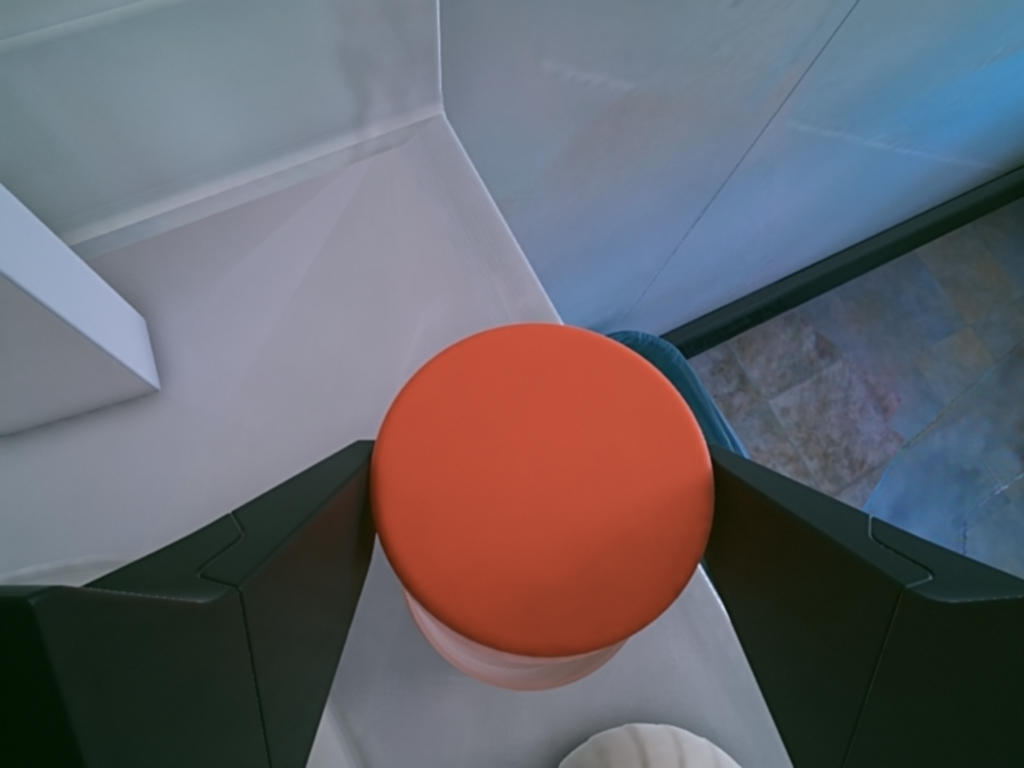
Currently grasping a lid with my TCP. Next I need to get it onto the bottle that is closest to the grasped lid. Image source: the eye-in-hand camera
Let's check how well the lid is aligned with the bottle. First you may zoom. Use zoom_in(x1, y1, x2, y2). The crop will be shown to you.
zoom_in(260, 148, 880, 768)
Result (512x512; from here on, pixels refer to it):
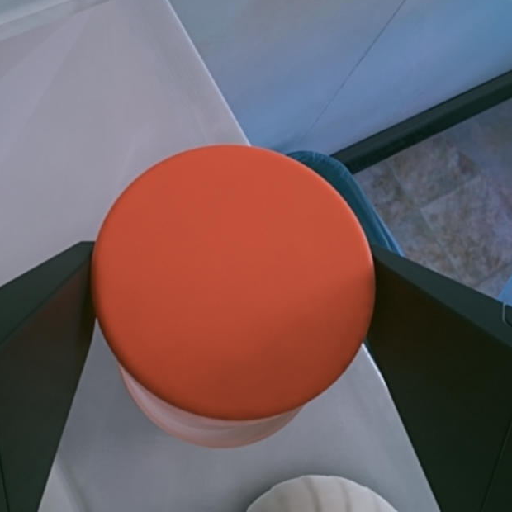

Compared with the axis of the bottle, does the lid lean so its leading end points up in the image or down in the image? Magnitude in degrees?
down, 10.0°

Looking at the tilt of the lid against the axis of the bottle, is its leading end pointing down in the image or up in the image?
down

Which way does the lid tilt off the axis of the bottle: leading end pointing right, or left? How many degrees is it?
right, 3.8°

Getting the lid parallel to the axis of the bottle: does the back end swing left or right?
right

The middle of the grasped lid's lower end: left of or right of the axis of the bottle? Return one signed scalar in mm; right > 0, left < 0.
0.3

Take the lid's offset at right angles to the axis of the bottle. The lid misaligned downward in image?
No

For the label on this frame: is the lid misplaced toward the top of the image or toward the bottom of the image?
Top
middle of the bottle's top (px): [222, 333]
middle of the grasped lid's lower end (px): [227, 288]
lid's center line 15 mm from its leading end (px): [233, 268]
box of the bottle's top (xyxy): [116, 230, 324, 449]
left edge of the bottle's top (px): [115, 333]
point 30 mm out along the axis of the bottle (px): [246, 330]
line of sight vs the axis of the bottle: 7.8°

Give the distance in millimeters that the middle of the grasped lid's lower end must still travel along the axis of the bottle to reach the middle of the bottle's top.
Unclear from nearly end-on: about 3 to 16 mm. A look from the side would help.
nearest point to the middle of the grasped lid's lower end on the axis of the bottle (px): [226, 333]
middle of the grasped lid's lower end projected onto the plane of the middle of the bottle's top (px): [223, 291]
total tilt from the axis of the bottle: 10.7°
